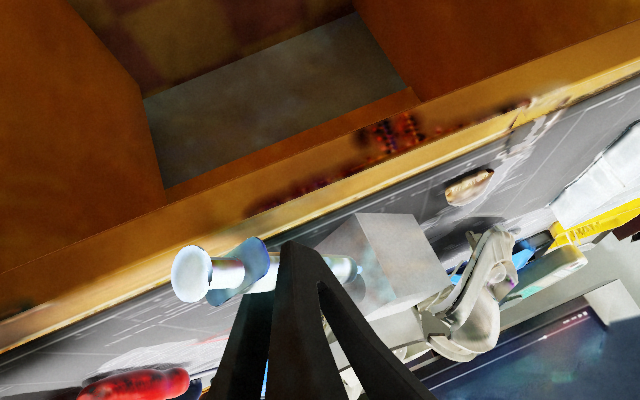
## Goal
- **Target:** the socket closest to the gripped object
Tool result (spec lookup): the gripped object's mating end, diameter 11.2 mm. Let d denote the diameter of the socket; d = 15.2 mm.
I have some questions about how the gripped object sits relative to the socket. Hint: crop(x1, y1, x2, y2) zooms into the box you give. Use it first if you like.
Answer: crop(290, 200, 430, 340)
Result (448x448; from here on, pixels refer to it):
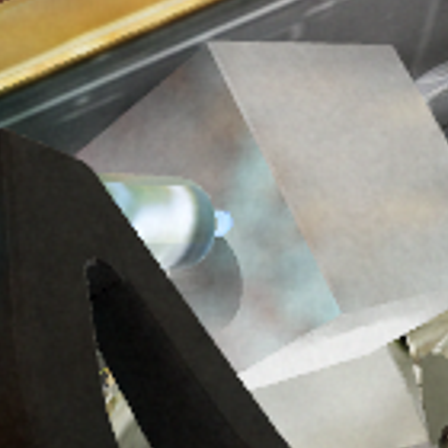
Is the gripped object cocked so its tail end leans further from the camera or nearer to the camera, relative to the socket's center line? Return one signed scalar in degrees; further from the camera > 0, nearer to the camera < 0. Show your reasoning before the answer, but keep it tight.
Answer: If it were straight, the gripped object would be seen about 40° from end-on
It's seen about 27° from end-on
Its tail end leans 40 - 27 = 13° nearer to the camera, so its leading end points further from the camera
Answer: -13
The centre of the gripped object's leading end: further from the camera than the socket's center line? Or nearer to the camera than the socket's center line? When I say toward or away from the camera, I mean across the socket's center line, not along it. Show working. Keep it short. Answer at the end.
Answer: Leading end at x=221, y=221, socket at x=199, y=279
Gap along the axis ≈ 6.5 mm
Pushed straight in, it lands at x=251, y=217
Its miss has a component of 62.6 px nearer to the camera
Scale that way ≈ 5.58 px/mm
Offset = 62.6 / 5.58 = 11.2 mm
Answer: nearer
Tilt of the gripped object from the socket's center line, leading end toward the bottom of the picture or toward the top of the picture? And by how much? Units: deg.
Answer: 3 degrees down
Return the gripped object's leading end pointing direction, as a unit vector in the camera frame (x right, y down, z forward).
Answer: [0.54, 0.14, 0.83]
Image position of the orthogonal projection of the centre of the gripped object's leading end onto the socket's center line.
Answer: x=168, y=285
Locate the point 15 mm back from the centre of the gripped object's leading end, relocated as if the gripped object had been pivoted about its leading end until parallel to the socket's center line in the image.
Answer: x=143, y=232
